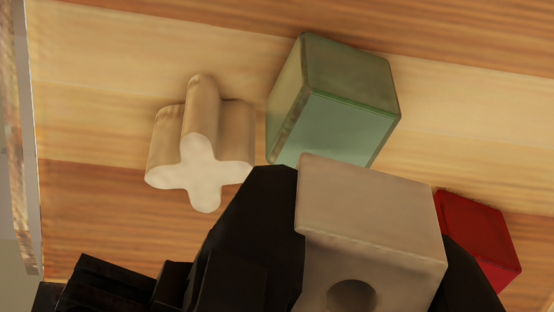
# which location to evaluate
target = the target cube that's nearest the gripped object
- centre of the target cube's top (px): (333, 142)
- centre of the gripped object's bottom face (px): (347, 218)
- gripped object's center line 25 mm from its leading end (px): (349, 292)
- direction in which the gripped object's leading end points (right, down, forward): [-0.02, -0.45, 0.89]

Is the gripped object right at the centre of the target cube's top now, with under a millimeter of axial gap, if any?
no
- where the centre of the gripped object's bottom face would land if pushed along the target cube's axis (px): (335, 113)
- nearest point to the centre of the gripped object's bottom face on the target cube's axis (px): (344, 248)

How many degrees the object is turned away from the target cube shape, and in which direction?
7° counterclockwise

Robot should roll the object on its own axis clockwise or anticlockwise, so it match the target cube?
clockwise

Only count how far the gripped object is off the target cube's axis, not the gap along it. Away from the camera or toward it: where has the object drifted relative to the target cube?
Toward it

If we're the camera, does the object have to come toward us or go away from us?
away from us

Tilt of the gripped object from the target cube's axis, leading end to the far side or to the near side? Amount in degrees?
far side, 12°

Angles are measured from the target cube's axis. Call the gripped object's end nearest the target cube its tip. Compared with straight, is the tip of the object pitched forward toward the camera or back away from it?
The tip is pitched back away from the camera.

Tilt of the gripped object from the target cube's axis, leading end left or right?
right

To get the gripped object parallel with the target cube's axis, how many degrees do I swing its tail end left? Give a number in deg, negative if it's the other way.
-3

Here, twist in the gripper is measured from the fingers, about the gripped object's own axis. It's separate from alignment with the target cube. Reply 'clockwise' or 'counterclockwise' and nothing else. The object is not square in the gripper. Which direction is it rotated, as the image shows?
counterclockwise

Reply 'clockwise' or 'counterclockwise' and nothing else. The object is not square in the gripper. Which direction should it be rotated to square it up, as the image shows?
clockwise
